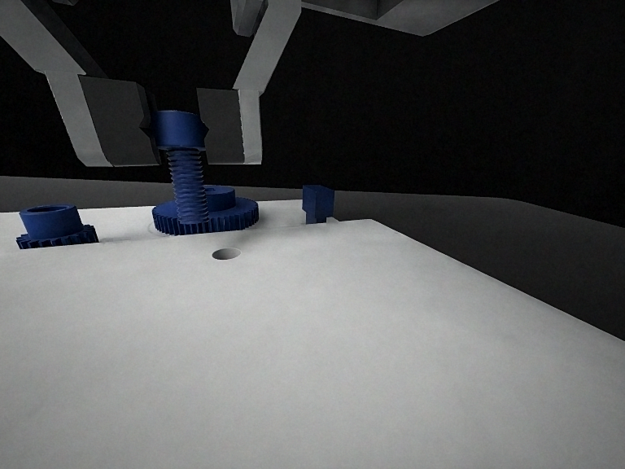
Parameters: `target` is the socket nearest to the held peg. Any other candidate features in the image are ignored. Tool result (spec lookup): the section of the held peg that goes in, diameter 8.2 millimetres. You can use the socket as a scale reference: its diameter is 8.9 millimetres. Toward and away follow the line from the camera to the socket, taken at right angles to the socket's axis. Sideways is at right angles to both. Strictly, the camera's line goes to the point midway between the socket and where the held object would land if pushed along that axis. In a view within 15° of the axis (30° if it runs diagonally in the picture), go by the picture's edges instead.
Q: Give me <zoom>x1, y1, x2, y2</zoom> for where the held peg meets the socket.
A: <zoom>90, 100, 300, 310</zoom>
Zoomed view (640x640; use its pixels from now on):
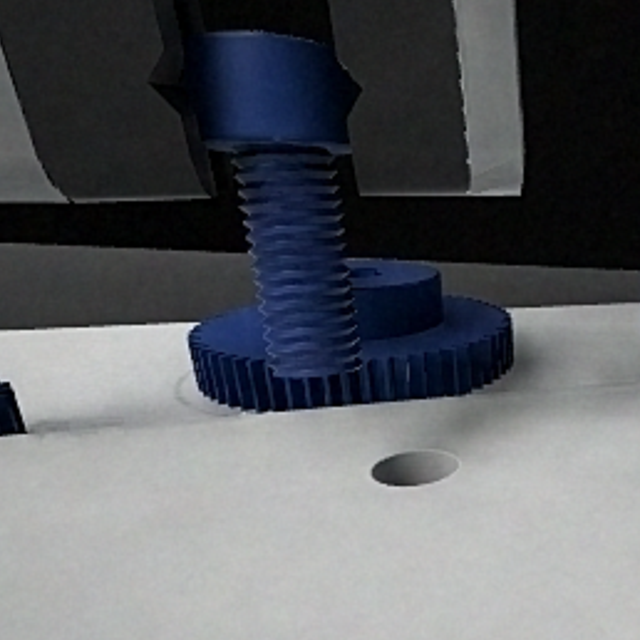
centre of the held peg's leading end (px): (317, 369)
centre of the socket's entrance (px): (415, 466)
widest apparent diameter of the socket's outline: 86 px
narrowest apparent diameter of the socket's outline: 34 px
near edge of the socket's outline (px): (420, 484)
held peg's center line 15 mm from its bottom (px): (293, 210)
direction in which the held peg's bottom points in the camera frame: [0.02, 0.97, 0.25]
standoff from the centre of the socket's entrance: 13 mm
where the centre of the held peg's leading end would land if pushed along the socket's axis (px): (335, 485)
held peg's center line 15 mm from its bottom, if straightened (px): (293, 210)
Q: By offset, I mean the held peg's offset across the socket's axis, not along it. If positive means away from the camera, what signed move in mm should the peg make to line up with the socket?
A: +2 mm
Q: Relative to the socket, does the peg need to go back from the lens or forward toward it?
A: Back from the lens, 2 mm.
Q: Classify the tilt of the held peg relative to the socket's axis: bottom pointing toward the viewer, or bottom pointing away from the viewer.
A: toward
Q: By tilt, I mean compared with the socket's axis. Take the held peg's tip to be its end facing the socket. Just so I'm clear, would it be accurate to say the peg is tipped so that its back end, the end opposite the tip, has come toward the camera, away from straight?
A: No
